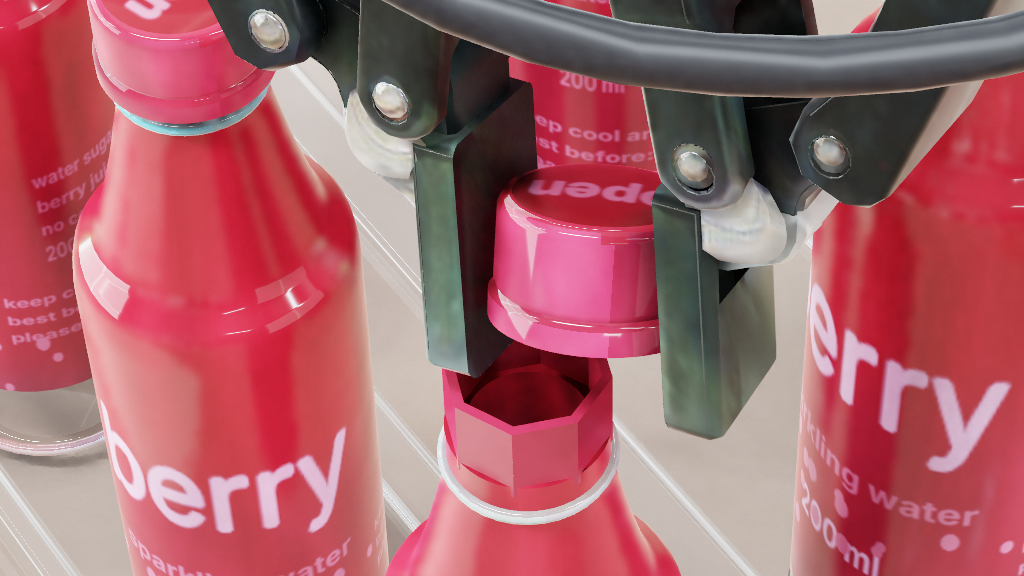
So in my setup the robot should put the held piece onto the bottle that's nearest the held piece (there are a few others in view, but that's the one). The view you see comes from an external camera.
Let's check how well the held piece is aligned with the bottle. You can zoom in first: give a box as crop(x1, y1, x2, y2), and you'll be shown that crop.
crop(300, 80, 790, 570)
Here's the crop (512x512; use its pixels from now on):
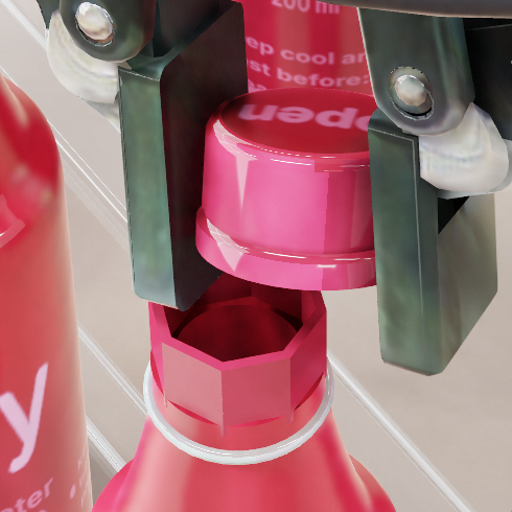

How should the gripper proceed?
Tilt the held piece's top 4° left and 28° toward the camera, pivoting on its lower end. Shift the held piece 10 mm left and 4 mm away from the camera. Then push it straight on.

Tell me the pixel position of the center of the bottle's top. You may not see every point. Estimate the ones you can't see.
(236, 299)

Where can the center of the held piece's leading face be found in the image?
(308, 246)

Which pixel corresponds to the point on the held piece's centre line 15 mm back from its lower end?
(315, 137)

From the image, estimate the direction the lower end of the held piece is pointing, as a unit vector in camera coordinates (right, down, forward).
[-0.05, 0.93, 0.37]

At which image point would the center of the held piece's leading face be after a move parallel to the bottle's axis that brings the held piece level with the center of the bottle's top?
(309, 322)

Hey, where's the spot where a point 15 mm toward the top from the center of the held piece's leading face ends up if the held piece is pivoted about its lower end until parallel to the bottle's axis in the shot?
(308, 170)
